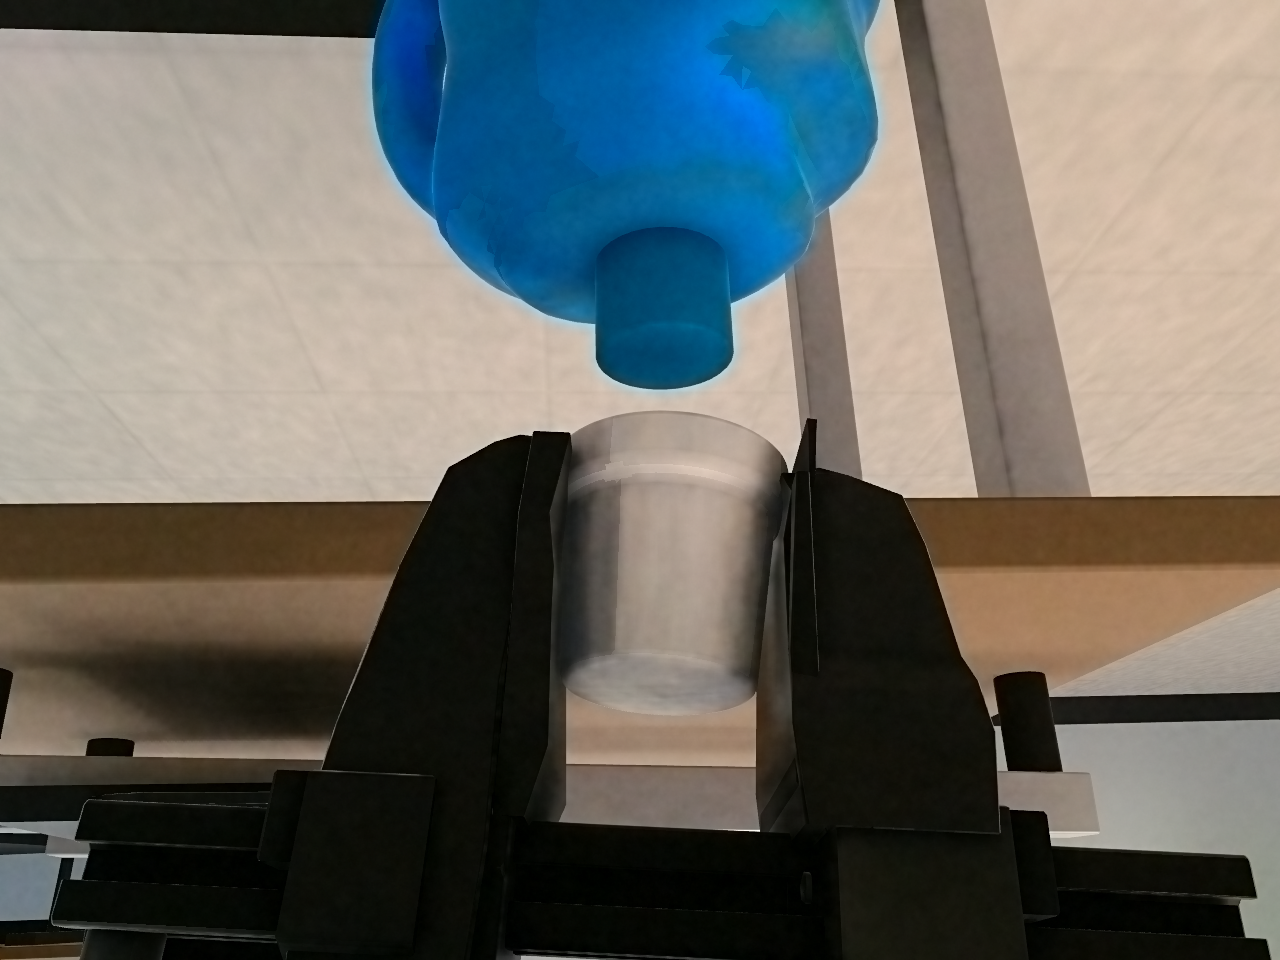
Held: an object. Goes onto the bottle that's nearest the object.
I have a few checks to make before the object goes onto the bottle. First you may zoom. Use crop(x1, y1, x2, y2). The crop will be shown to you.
crop(340, 280, 920, 860)
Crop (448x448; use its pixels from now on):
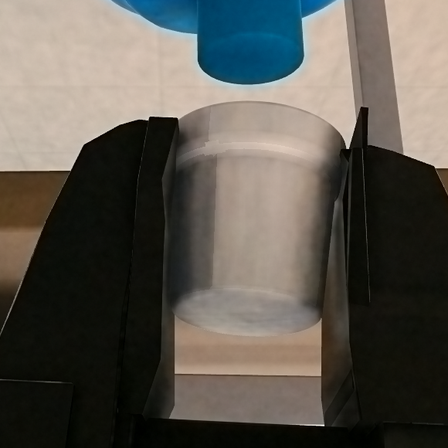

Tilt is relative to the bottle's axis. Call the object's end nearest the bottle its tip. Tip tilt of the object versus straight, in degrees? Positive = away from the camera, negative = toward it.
+6°
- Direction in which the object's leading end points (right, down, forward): [0.07, -0.88, 0.47]
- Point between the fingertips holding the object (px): x=254, y=144

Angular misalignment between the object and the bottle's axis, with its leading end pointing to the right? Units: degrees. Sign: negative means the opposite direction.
5
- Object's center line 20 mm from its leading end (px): x=247, y=285

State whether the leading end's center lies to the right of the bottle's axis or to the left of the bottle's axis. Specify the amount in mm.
Right, 0.1 mm
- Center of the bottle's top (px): x=251, y=61
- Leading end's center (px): x=255, y=147
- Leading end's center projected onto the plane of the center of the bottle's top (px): x=251, y=62
